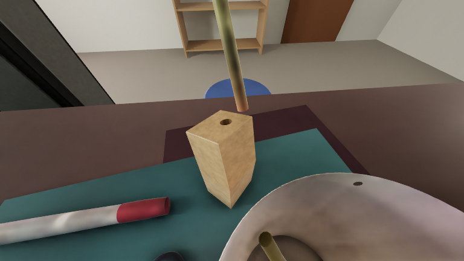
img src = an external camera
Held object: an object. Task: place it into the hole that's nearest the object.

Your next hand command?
Tilt the object's tail end 5° right and 3° toward the camera, pivoting on its leading end. Shift the object 10 mm left and 1 mm toward the camera. Then push it straight in.
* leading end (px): [243, 109]
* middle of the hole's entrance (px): [225, 121]
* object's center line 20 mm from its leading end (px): [235, 70]
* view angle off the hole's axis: 62°
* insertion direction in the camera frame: [0.15, 0.84, 0.52]
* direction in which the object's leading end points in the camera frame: [0.23, 0.85, 0.48]
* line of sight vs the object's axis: 68°
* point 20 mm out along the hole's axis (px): [219, 86]
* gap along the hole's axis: 6 mm
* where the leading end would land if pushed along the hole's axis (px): [244, 118]
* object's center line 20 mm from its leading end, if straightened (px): [238, 70]
